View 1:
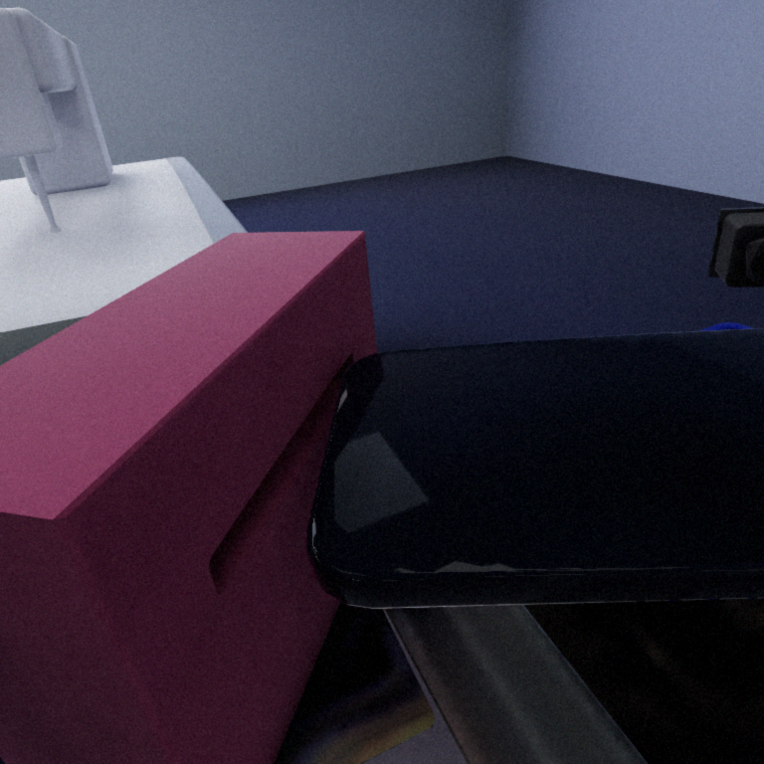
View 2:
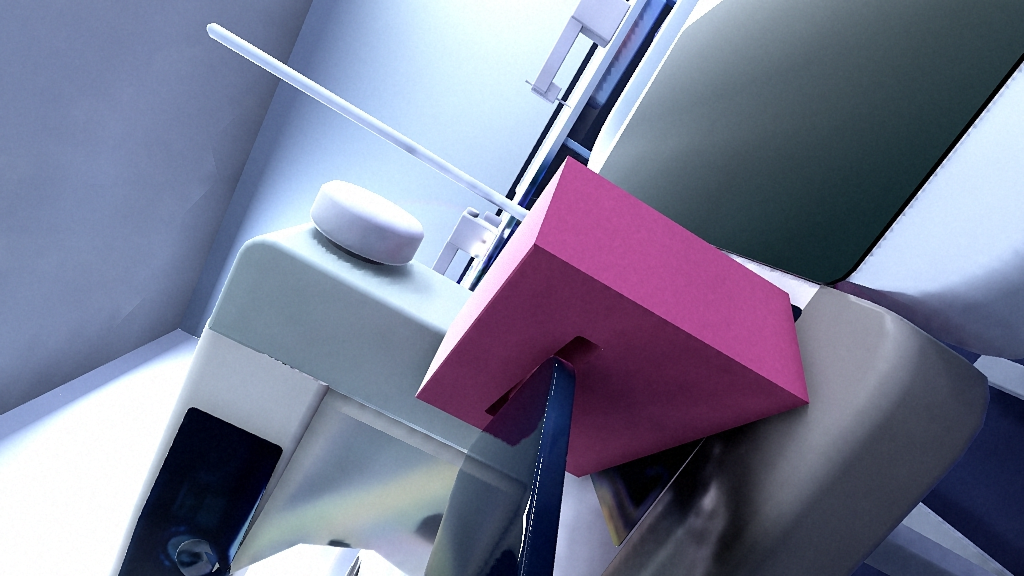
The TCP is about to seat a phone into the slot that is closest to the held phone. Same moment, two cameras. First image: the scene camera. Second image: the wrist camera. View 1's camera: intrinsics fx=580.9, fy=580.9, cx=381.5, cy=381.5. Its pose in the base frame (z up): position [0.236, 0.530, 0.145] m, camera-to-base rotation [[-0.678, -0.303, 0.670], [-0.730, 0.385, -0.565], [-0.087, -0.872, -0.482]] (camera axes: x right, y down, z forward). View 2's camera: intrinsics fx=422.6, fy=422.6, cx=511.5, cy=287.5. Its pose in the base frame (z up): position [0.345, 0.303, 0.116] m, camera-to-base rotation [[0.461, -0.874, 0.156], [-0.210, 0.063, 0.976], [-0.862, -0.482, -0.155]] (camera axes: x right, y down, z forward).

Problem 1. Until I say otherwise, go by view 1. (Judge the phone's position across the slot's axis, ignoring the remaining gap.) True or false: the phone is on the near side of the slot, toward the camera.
True
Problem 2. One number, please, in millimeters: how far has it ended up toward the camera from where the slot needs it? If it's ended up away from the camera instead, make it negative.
+5.5 mm
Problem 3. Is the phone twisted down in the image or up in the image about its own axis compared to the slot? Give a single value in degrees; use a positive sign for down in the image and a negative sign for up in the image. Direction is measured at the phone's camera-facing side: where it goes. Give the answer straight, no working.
1
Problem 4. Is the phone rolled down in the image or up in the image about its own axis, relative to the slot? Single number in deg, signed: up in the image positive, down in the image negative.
-1
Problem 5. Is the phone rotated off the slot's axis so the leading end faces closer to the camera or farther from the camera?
Closer
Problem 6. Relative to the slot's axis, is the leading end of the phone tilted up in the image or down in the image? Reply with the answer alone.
Down
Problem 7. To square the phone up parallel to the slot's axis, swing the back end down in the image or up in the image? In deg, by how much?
Down, 8°
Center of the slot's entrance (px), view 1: [301, 446]
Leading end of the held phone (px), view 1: [328, 450]
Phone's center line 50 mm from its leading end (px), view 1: [547, 439]
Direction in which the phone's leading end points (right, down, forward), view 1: [-0.99, 0.06, 0.10]
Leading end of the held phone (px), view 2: [514, 406]
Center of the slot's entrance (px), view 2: [532, 385]
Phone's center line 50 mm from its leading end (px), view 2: [481, 539]
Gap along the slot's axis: 9.4 mm
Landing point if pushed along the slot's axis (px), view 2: [520, 385]
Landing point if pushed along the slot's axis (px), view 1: [291, 446]
